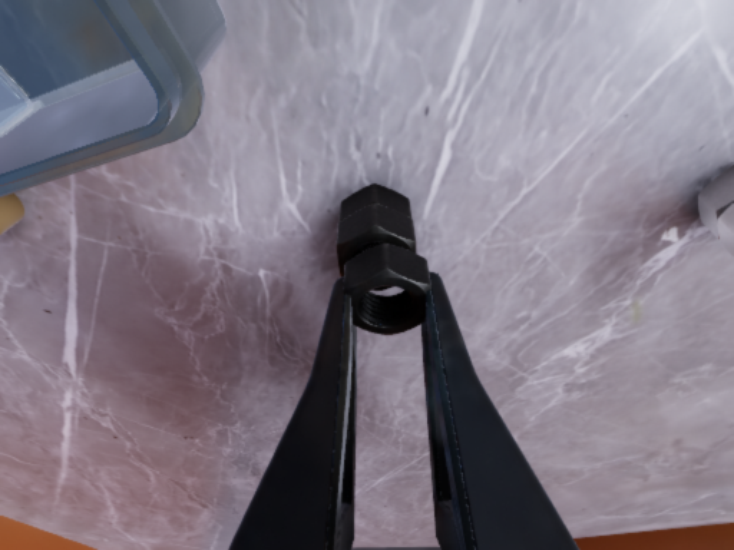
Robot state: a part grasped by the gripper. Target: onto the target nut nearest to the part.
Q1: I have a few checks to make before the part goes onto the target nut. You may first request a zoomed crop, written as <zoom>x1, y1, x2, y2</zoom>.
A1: <zoom>300, 190, 480, 370</zoom>
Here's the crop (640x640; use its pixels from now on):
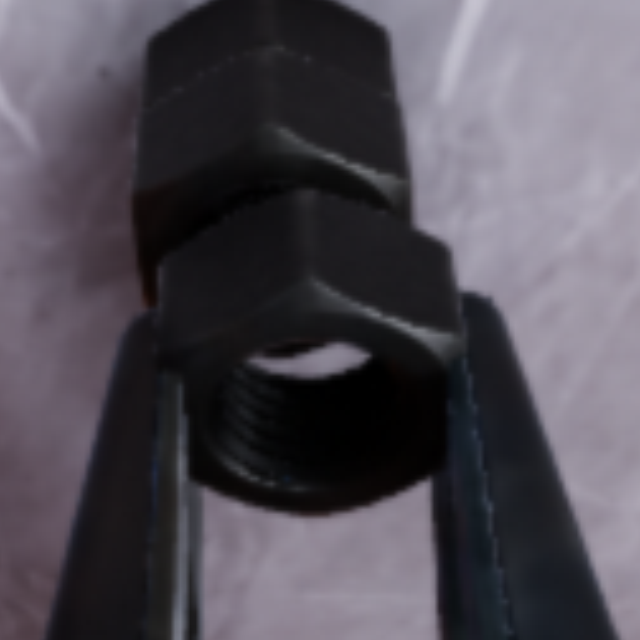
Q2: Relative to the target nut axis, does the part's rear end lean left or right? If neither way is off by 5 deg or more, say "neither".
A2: neither
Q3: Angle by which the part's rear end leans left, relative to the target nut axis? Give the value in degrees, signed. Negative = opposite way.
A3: 0.2
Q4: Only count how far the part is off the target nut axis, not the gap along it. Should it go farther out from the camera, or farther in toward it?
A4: Farther in toward the camera, 2.1 mm.
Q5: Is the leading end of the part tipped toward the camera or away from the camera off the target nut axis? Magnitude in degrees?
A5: Away, 1.0 deg
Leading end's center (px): [307, 305]
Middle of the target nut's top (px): [274, 259]
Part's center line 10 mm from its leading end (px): [311, 392]
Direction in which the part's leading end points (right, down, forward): [0.00, -0.68, 0.74]
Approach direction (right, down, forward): [0.00, -0.69, 0.73]
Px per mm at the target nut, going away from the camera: 8.8
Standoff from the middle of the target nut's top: 3.6 mm
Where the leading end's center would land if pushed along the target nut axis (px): [306, 276]
